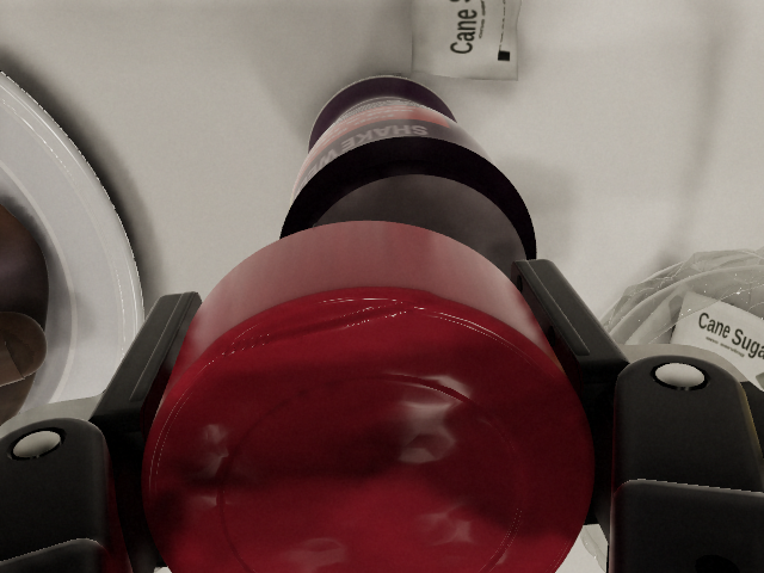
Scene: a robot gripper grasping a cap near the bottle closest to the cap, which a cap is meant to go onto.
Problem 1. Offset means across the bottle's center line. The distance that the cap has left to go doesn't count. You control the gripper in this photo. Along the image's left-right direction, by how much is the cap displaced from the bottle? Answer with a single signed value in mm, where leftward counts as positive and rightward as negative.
+9.1 mm
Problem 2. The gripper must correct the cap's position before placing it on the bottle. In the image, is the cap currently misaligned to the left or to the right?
To the left
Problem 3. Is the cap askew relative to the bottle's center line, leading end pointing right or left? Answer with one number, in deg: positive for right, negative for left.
-1
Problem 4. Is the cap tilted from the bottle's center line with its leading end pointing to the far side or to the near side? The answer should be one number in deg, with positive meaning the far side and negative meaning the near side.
-1
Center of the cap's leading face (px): (364, 394)
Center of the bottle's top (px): (412, 289)
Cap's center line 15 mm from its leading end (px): (369, 464)
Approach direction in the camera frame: [-0.04, -0.39, 0.92]
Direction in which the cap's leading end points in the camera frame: [-0.06, -0.40, 0.91]
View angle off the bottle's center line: 24°
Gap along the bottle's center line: 35.2 mm
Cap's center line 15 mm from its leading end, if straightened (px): (367, 463)
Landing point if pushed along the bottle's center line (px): (361, 291)
